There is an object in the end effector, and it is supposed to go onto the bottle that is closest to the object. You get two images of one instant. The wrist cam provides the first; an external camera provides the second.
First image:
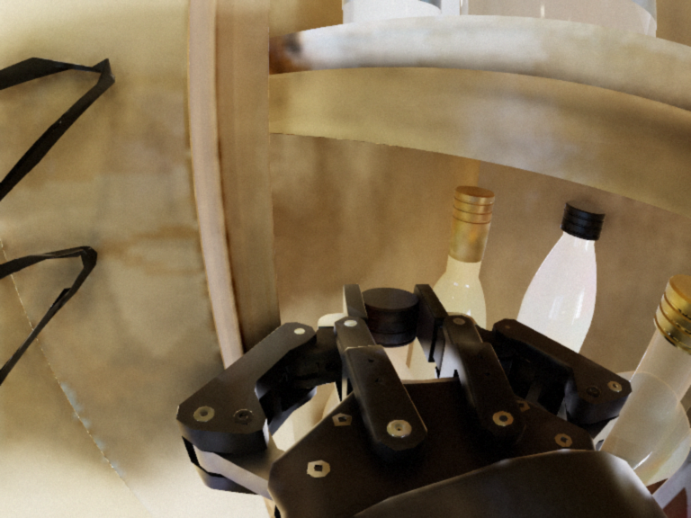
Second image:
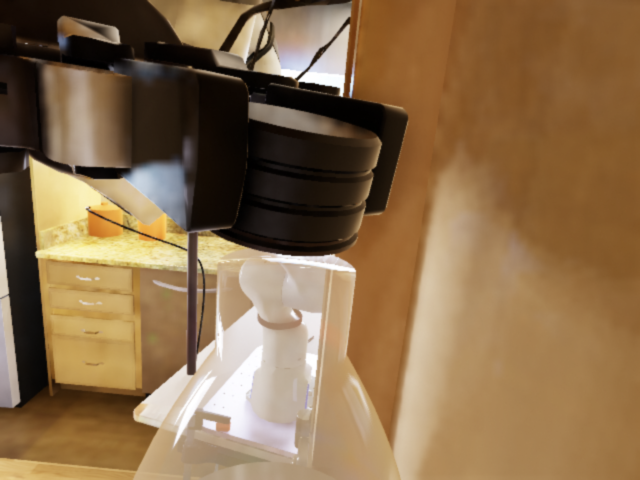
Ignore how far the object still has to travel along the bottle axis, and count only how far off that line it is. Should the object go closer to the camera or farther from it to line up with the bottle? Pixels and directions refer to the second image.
Closer

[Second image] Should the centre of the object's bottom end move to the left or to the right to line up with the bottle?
right

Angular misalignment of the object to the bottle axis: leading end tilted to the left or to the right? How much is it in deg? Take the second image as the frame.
left, 6°

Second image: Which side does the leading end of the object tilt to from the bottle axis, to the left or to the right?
left

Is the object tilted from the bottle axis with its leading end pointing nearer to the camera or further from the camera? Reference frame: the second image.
further

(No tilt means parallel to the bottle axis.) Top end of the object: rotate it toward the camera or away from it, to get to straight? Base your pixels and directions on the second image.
Away
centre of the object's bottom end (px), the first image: (386, 333)
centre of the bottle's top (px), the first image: (384, 340)
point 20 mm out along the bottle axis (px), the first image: (388, 307)
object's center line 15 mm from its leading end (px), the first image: (388, 305)
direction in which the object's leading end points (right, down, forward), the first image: [-0.02, 0.97, 0.26]
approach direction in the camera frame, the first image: [-0.02, 0.90, 0.43]
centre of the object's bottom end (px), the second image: (279, 221)
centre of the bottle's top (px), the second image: (287, 265)
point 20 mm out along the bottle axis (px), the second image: (296, 154)
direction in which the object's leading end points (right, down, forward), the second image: [-0.20, 0.90, 0.38]
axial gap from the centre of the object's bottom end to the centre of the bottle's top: 7 mm
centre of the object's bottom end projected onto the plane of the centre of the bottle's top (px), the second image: (276, 259)
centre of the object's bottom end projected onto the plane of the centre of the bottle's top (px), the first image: (385, 345)
